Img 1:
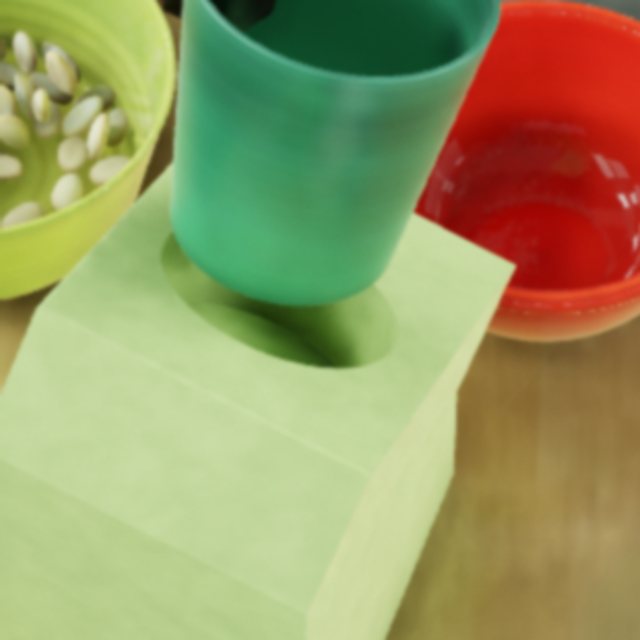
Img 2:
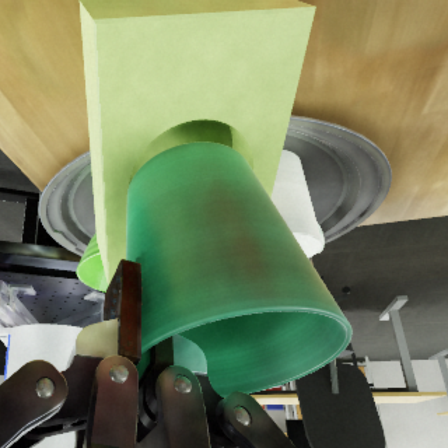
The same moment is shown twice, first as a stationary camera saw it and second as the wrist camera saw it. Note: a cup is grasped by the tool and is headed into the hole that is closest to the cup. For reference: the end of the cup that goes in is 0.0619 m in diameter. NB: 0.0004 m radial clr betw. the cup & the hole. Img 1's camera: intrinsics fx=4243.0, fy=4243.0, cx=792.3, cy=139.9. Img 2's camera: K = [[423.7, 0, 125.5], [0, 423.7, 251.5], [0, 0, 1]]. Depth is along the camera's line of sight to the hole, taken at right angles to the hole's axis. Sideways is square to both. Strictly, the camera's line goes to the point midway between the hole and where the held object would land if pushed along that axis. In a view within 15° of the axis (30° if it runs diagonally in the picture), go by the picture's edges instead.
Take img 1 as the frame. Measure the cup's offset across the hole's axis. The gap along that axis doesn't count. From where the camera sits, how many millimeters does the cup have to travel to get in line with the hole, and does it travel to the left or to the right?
5.8 mm, to the right
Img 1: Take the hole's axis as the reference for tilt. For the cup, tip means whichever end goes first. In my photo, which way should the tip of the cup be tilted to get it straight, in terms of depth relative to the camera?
Toward the camera
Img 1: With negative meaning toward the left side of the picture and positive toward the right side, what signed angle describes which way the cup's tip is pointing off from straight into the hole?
+7°
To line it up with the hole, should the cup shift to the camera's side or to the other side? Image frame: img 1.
the camera's side
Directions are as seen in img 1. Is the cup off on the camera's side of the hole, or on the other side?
the other side
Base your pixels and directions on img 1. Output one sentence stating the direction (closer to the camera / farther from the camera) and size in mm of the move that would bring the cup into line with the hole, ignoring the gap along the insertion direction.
Move it 5.4 mm closer to the camera.
